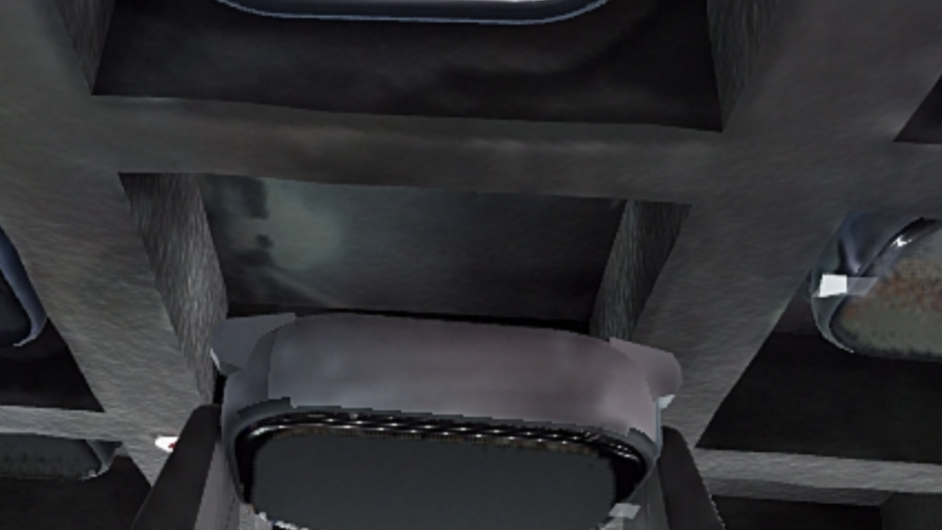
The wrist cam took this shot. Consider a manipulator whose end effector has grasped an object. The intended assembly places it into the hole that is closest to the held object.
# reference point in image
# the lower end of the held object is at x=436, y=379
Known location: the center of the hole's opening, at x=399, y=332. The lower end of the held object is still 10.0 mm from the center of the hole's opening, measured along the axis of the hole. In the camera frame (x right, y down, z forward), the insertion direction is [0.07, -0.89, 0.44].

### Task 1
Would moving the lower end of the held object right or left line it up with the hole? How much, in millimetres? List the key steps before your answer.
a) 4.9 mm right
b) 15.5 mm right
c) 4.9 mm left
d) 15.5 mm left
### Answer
Leading end at x=436, y=379, hole at x=399, y=332
Gap along the axis ≈ 10.0 mm
Pushed straight in, it lands at x=441, y=305
Its miss has a component of 40.3 px right
Scale that way ≈ 8.18 px/mm
Offset = 40.3 / 8.18 = 4.9 mm
Answer: c

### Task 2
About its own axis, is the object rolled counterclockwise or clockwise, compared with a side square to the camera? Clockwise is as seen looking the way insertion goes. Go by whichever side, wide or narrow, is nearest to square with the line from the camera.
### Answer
clockwise

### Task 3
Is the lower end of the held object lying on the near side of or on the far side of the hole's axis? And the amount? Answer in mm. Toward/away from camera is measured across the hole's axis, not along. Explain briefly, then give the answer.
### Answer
Leading end at x=436, y=379, hole at x=399, y=332
Gap along the axis ≈ 10.0 mm
Pushed straight in, it lands at x=441, y=305
Its miss has a component of 30.1 px to the near side
Scale that way ≈ 4.2 px/mm
Offset = 30.1 / 4.2 = 7.2 mm
Answer: 7.2 mm to the near side

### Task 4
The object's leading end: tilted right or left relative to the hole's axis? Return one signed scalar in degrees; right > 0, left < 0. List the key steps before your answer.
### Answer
Leading end at x=436, y=379
10 mm back along its center line: x=434, y=460
If it were straight, that would be at x=432, y=459
The difference has a component of 2.0 px right
At about 9.05 px/mm, that's 2.0 / 9.05 = 0.2 mm
Its rear end leans asin(0.2 / 10) = 1° that way, so its leading end points left
Answer: -1

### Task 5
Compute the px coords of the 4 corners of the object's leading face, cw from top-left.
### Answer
x=261, y=294, x=642, y=323, x=572, y=445, x=273, y=424

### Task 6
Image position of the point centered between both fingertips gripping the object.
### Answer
x=435, y=437
